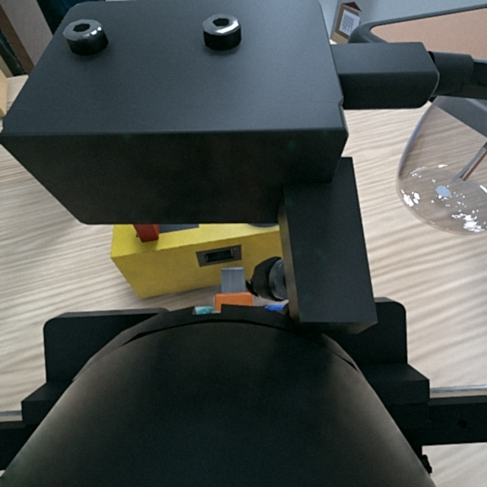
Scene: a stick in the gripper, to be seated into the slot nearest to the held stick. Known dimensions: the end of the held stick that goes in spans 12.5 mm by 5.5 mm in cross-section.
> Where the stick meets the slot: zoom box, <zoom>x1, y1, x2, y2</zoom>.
<zoom>190, 240, 290, 340</zoom>
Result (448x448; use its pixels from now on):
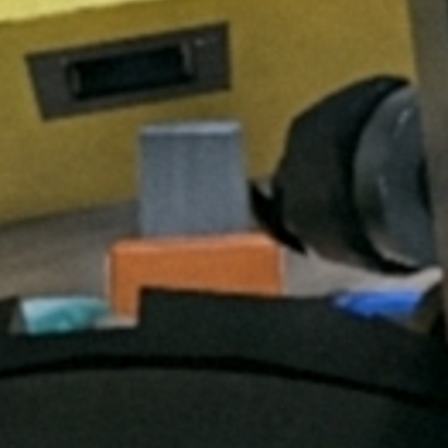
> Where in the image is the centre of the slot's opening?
(132, 73)
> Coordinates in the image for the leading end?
(190, 124)
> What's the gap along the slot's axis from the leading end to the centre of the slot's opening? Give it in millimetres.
5.9 mm
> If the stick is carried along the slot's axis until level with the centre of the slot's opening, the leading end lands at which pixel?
(182, 84)
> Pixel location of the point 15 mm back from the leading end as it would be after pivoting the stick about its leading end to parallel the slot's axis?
(213, 235)
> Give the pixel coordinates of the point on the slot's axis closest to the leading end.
(139, 114)
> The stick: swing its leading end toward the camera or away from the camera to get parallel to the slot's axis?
away
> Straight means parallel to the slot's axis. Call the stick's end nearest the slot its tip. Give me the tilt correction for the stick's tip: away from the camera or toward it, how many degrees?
Away from the camera, 19.9°
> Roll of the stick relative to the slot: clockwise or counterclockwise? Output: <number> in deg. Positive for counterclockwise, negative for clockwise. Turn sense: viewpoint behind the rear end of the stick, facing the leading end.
1.9
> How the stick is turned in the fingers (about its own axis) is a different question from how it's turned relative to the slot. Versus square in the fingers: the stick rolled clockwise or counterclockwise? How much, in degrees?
counterclockwise, 0.2°
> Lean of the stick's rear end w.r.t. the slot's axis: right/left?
left
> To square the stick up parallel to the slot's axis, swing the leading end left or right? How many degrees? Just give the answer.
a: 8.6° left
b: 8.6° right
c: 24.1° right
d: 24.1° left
a
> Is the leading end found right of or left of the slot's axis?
right
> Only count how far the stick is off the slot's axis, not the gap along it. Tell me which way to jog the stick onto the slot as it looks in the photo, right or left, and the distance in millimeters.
Left, 5.7 millimeters
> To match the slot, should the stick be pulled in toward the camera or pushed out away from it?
Pulled in
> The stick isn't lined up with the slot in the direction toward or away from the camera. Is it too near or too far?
Too far
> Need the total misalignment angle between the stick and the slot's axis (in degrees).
21.6°
